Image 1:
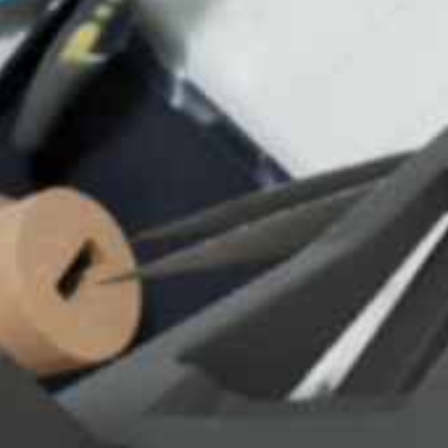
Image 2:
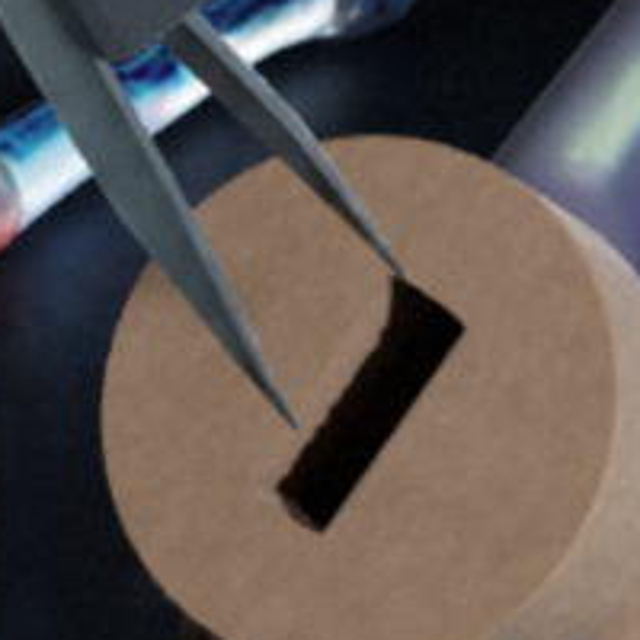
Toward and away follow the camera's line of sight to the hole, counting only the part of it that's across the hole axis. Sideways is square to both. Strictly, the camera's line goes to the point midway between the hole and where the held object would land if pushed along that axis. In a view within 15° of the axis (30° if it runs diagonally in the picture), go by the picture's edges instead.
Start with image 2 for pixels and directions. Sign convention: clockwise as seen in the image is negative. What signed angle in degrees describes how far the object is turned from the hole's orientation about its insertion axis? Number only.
3
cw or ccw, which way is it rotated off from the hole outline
ccw
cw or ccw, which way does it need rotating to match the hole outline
cw
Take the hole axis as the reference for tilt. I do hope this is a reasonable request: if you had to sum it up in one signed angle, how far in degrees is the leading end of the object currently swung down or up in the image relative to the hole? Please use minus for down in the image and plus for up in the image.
-9°
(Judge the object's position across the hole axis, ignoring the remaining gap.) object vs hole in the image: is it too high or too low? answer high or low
high
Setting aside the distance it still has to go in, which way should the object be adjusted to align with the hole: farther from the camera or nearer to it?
Farther
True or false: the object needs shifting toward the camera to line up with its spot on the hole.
False
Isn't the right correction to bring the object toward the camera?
No
